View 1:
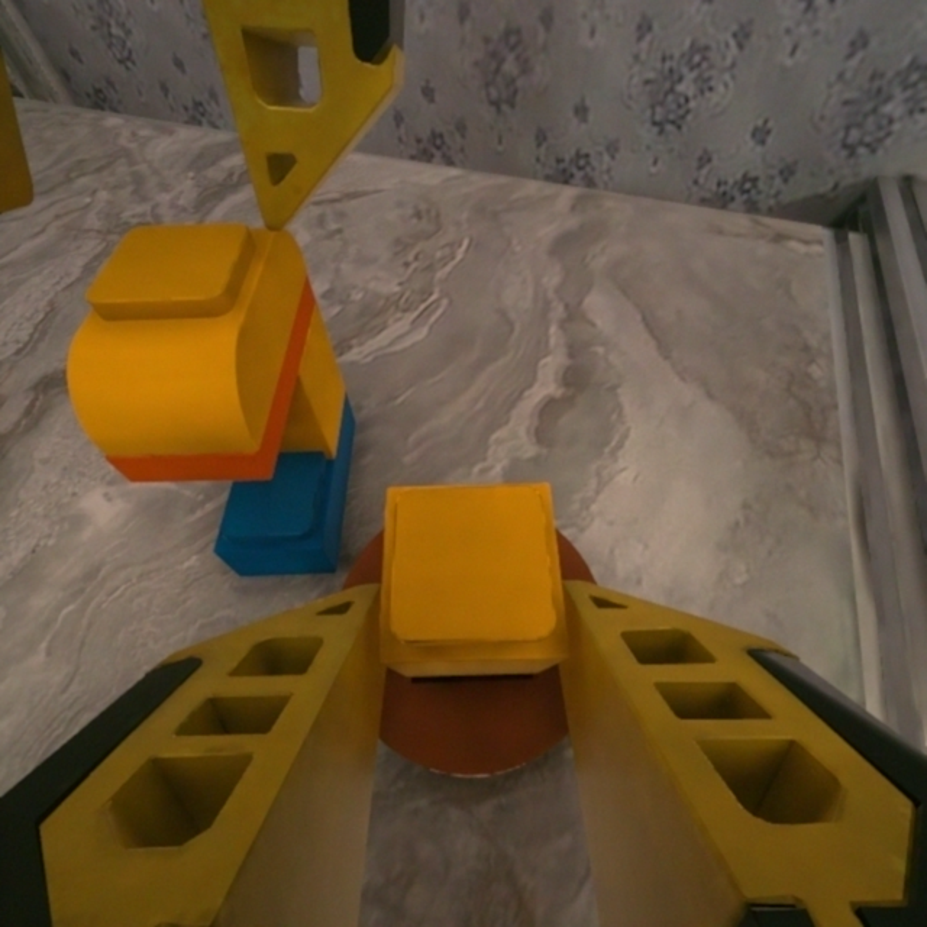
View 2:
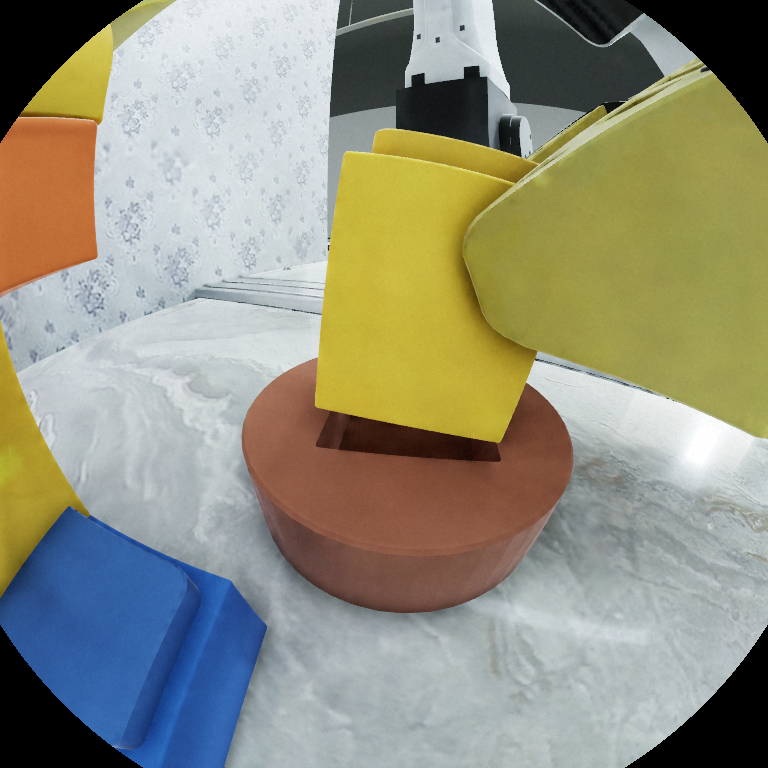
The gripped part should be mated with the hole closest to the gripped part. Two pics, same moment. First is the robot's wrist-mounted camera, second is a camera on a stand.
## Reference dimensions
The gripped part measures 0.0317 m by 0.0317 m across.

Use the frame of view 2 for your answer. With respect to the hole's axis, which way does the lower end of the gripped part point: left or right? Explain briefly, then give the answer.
Lower end at (412, 382)
30 mm back along its center line: (445, 232)
If it were straight, that would be at (423, 228)
The difference has a component of 22.5 px right
At about 5.75 px/mm, that's 22.5 / 5.75 = 3.9 mm
Its rear end leans asin(3.9 / 30) = 7° that way, so its lower end points left
=> left
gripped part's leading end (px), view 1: (470, 605)
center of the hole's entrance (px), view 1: (469, 613)
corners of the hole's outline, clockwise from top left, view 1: (409, 556), (525, 552), (540, 678), (404, 683)
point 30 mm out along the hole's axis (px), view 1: (468, 568)
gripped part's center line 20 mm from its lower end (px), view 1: (470, 587)
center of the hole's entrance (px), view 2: (411, 405)
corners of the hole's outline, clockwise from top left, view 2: (350, 367), (475, 377), (501, 462), (314, 446)
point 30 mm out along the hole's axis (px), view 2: (422, 259)
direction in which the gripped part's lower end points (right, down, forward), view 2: [-0.16, 0.86, 0.48]
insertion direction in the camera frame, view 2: [-0.03, 0.88, 0.47]
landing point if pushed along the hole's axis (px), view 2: (410, 405)
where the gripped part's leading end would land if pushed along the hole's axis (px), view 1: (470, 612)
